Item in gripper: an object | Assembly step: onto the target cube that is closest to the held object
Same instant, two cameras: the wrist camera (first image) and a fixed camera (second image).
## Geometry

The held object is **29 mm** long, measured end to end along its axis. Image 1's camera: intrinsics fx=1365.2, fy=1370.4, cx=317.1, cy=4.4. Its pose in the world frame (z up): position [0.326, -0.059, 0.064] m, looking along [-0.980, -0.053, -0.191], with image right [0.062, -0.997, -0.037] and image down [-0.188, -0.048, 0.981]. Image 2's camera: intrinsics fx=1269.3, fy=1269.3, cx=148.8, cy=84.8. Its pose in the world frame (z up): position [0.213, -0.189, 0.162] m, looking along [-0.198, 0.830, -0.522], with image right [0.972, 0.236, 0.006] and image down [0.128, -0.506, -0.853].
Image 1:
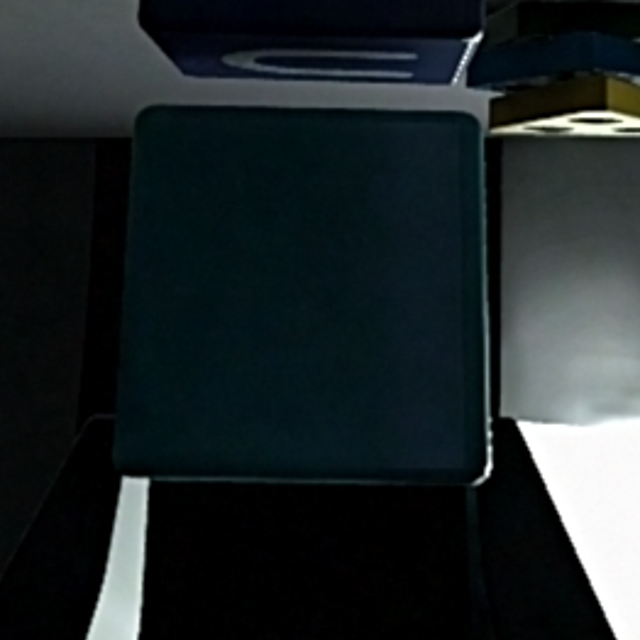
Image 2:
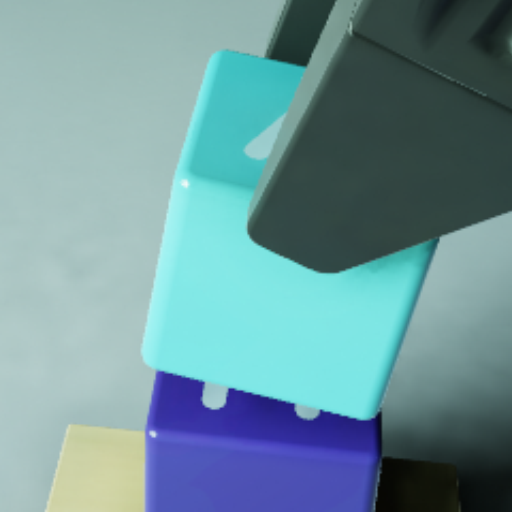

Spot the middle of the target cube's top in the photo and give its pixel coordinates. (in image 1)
(314, 62)
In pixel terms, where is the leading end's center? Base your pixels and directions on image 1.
(307, 142)
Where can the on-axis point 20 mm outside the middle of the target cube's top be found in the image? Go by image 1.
(306, 281)
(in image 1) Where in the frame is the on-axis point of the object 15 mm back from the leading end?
(304, 308)
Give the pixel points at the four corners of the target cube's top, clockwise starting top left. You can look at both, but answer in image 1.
(131, 29), (486, 40), (461, 88), (179, 79)
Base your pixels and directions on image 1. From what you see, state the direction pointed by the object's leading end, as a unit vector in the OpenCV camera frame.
[0.02, -0.95, 0.32]
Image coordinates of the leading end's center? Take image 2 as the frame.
(269, 316)
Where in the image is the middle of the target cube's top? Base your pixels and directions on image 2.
(269, 362)
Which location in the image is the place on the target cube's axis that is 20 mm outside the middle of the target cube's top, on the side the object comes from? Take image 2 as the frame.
(278, 241)
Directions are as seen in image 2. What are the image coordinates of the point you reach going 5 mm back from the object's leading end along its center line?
(277, 287)
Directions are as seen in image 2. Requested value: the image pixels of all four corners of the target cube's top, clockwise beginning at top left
(172, 278), (381, 299), (384, 460), (142, 433)
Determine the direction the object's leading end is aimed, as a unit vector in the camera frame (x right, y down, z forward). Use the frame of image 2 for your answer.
[-0.14, 0.82, 0.55]
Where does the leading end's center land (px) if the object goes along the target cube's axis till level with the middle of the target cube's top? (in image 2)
(266, 359)
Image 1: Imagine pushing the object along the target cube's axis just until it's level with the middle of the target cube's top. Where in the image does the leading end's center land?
(310, 62)
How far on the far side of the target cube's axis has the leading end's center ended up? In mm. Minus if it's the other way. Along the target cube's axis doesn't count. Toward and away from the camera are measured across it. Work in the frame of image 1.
+0.4
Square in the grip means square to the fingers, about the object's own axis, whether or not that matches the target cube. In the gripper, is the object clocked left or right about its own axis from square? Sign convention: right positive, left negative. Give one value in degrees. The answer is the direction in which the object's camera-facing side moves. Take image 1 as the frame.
+3
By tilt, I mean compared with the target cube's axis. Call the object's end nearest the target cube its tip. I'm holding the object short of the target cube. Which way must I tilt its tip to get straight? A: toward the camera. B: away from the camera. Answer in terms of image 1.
A
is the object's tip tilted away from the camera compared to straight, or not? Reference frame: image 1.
yes
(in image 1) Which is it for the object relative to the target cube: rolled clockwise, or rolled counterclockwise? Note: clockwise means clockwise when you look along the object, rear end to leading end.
Clockwise
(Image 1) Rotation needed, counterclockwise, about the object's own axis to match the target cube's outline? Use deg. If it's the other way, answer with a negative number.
+3
